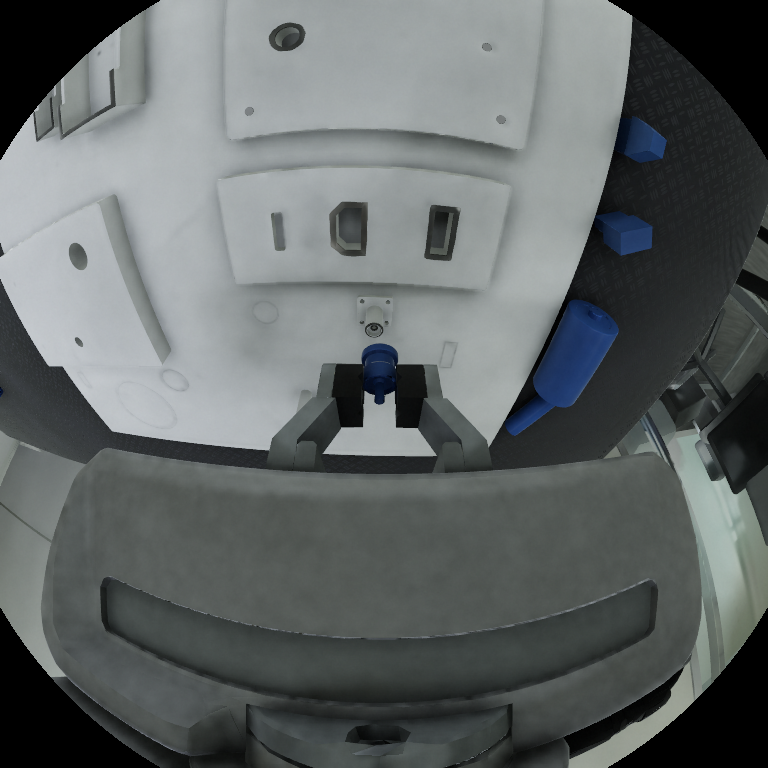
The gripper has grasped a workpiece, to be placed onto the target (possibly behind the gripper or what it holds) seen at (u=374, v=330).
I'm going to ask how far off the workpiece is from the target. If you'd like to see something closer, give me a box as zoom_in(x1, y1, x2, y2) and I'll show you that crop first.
zoom_in(300, 300, 450, 450)
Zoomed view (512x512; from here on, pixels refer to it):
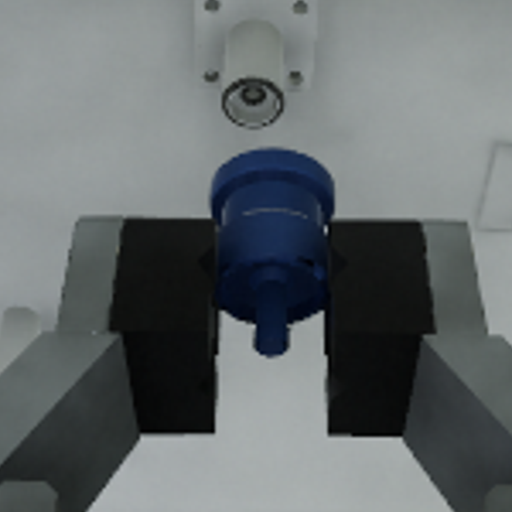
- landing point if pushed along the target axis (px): (272, 86)
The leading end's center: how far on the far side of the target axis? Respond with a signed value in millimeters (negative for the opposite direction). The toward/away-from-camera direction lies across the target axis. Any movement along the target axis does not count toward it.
-3.1
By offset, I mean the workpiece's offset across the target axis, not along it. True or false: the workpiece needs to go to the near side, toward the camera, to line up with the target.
False
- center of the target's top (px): (253, 105)
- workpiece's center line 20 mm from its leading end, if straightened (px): (272, 317)
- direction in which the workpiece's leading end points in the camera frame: [0.00, -0.81, 0.59]
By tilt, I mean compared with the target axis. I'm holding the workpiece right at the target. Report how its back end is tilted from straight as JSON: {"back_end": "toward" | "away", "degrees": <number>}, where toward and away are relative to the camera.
{"back_end": "away", "degrees": 7}
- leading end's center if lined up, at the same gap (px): (250, 207)
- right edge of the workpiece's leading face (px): (334, 189)
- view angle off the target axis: 37°
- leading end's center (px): (272, 188)
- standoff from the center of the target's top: 20.2 mm
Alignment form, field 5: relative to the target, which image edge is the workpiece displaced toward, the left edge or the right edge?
Right edge
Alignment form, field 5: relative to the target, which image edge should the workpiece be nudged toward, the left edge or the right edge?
Left edge
